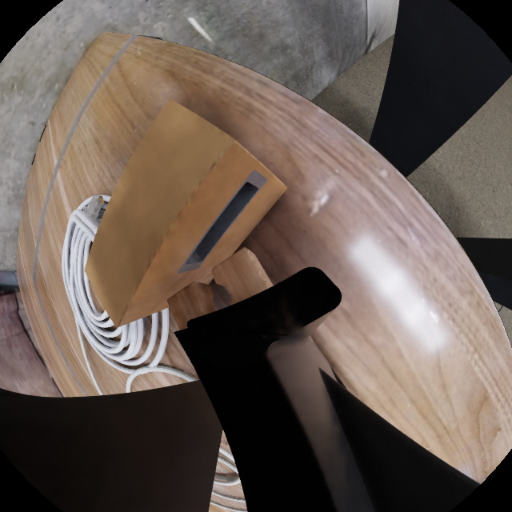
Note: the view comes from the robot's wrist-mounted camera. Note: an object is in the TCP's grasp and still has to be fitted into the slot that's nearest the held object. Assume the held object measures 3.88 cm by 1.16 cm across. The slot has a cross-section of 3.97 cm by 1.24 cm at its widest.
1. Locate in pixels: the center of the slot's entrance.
[221, 226]
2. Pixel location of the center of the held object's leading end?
[208, 276]
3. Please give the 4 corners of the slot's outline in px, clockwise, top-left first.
[246, 181], [259, 188], [202, 261], [184, 264]
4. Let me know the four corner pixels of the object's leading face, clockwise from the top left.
[165, 299], [245, 245], [254, 252], [181, 300]
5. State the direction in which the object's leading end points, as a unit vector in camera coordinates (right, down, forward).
[-0.48, -0.81, 0.32]
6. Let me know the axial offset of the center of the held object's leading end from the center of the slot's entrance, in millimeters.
9
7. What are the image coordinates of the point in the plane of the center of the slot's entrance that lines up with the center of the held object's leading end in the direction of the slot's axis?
[194, 259]
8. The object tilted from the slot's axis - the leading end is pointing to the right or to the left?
Right
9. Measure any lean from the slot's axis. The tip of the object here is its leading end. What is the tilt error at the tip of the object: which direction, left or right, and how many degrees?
Right, 15°
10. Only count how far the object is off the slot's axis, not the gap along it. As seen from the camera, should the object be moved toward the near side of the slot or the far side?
near
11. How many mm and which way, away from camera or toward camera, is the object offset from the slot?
6 mm away from the camera.
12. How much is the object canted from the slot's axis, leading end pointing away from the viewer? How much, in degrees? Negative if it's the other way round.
+6
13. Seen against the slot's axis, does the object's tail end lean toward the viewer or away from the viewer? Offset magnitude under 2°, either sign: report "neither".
Toward
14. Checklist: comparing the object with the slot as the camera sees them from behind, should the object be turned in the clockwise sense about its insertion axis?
No
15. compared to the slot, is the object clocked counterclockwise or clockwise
clockwise
